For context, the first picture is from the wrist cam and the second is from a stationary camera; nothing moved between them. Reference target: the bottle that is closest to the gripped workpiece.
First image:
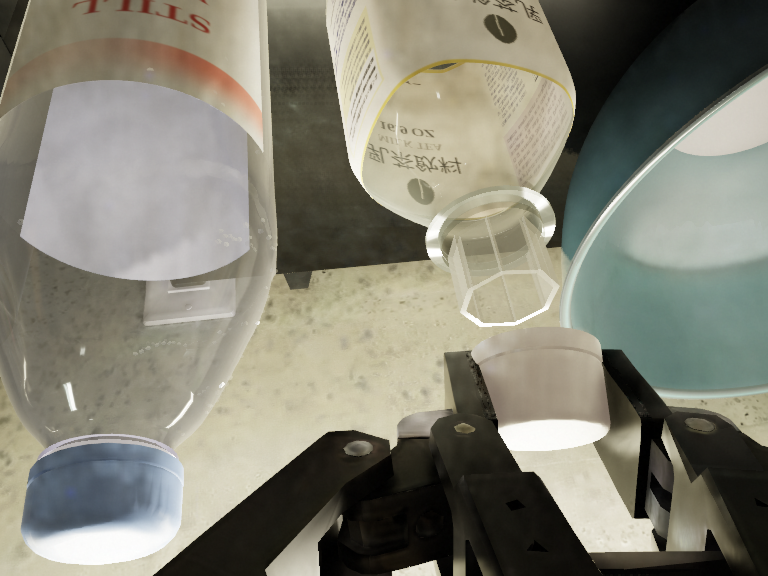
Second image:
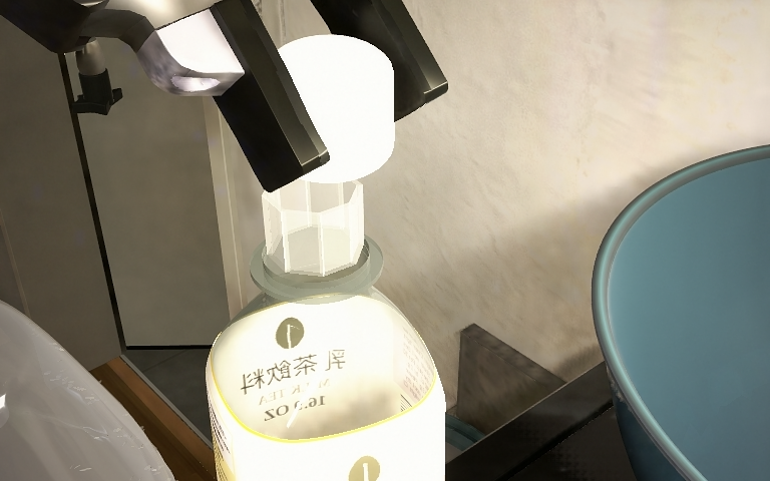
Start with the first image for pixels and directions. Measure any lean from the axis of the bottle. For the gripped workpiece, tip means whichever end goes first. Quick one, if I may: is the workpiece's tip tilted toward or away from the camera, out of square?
Toward
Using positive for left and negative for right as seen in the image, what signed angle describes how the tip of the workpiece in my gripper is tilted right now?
-9°
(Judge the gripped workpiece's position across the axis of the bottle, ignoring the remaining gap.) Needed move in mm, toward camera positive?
4 mm
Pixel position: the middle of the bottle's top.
[509, 299]
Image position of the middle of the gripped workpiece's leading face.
[534, 351]
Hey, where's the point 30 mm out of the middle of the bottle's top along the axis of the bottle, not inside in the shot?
[542, 414]
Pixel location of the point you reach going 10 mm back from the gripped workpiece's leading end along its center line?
[539, 393]
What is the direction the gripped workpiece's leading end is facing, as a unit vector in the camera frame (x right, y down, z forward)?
[-0.01, -0.89, 0.45]
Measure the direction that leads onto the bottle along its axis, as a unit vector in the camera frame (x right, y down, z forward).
[-0.13, -0.80, 0.58]
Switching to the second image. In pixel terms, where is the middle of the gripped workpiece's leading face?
[330, 141]
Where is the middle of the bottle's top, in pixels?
[312, 189]
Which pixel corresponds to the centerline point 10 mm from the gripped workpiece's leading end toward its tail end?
[328, 105]
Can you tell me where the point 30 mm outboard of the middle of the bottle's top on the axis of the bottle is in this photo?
[306, 70]
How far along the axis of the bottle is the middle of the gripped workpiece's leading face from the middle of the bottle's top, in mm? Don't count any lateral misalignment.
13 mm
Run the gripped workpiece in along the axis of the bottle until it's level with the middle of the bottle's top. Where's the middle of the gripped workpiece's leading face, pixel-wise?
[331, 190]
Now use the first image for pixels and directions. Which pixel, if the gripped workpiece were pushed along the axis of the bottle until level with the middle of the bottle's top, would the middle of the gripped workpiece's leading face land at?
[520, 305]
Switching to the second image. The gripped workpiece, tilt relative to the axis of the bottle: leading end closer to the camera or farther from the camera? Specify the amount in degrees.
12 degrees farther
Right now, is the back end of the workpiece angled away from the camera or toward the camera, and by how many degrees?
Toward the camera, 12 degrees
